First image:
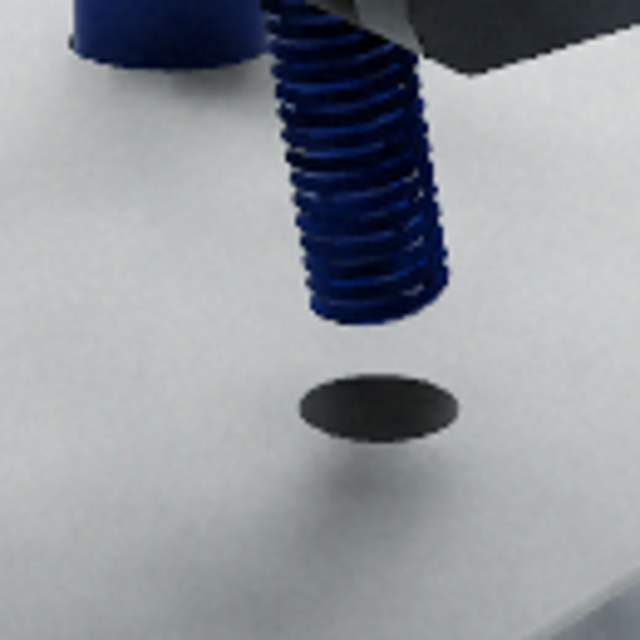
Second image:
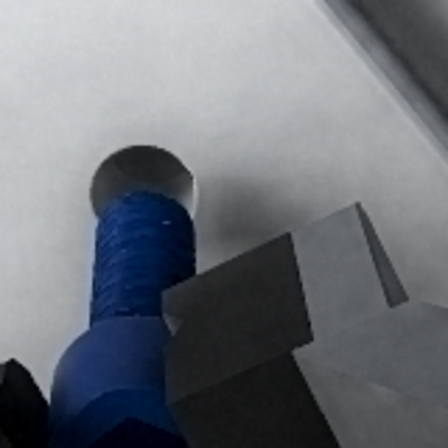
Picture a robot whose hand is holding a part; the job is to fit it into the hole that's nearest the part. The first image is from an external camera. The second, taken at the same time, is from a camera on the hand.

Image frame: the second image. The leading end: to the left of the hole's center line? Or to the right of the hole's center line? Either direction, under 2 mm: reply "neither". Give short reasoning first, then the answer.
Leading end at (145, 229), hole at (143, 195)
Gap along the axis ≈ 7.0 mm
Pushed straight in, it lands at (150, 196)
Its miss has a component of 6.4 px to the right
Scale that way ≈ 11.57 px/mm
Offset = 6.4 / 11.57 = 0.6 mm
So: neither
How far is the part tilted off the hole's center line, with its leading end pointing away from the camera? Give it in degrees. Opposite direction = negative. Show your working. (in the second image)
If it were straight, the part would be seen about 24° from end-on
It's seen about 33° from end-on
Its tail end leans 33 - 24 = 9° further from the camera, so its leading end points nearer to the camera
So: -9
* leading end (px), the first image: (380, 295)
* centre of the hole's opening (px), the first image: (379, 406)
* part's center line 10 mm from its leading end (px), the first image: (355, 132)
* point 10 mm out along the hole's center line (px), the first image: (379, 241)
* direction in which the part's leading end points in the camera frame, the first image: [0.15, 0.94, 0.32]
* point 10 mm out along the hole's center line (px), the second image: (136, 244)
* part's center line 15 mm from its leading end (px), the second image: (142, 341)
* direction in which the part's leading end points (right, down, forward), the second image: [0.05, -0.38, 0.93]
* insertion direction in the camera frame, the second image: [0.09, -0.23, 0.97]
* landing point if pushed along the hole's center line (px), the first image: (380, 410)
